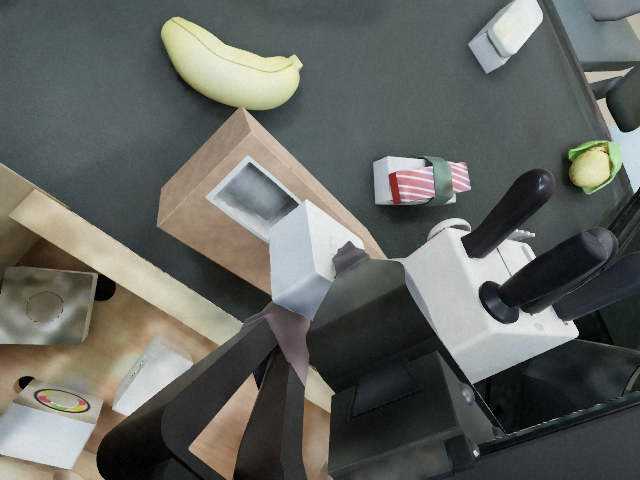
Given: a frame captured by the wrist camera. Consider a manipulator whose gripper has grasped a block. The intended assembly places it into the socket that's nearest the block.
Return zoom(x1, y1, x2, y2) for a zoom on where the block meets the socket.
zoom(160, 110, 410, 360)
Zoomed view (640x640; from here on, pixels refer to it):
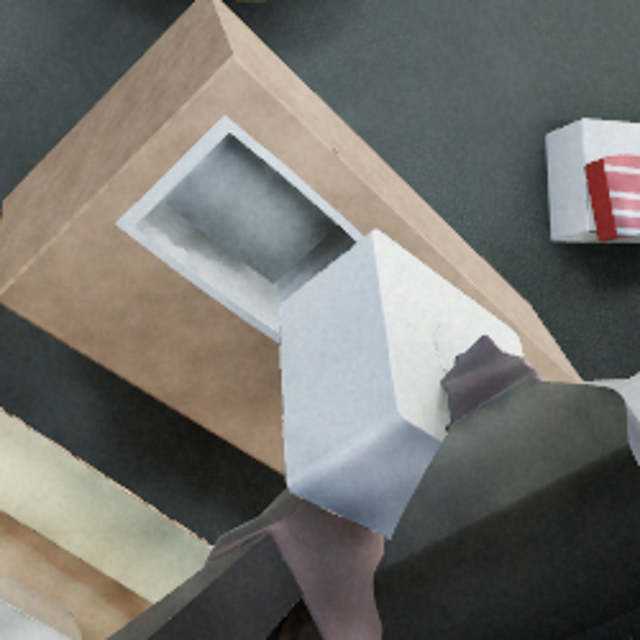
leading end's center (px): (403, 317)
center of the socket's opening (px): (263, 246)
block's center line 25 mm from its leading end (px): (422, 434)
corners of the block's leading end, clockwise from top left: (278, 299), (372, 225), (517, 333), (428, 392)
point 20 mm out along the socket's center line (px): (281, 304)
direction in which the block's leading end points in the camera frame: [-0.12, -0.73, 0.68]
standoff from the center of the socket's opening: 28.3 mm
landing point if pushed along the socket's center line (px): (363, 235)
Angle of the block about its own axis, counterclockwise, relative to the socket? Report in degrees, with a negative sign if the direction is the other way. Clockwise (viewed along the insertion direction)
+4
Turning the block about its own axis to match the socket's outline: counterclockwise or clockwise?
clockwise
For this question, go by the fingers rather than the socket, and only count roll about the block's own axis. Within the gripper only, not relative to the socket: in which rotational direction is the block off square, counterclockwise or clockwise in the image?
Counterclockwise
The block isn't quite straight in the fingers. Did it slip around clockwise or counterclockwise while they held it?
It slipped around counterclockwise, 9 degrees.
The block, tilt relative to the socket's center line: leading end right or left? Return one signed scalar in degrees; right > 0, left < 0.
+11
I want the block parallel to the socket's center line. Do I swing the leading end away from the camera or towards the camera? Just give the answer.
away
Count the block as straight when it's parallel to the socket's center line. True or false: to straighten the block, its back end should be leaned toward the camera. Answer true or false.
true
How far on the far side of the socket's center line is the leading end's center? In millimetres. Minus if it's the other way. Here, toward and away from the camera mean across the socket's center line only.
+6.0
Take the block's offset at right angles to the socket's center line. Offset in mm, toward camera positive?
-6.0 mm
